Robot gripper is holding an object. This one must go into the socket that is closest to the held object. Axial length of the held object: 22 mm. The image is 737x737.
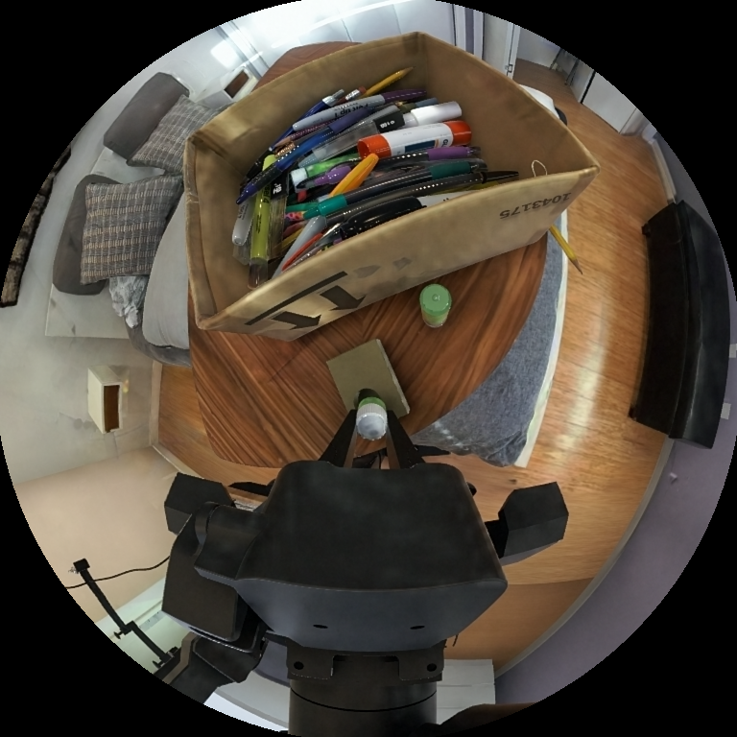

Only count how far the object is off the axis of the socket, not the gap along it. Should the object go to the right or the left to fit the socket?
It should go to the left.
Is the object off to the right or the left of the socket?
It's off to the right.
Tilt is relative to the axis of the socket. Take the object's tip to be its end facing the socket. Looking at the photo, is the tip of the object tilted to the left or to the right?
To the left.
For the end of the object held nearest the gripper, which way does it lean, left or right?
right
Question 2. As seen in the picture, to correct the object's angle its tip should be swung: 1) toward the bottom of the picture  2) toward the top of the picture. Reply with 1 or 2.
1
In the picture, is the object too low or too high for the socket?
It's too low in the picture.
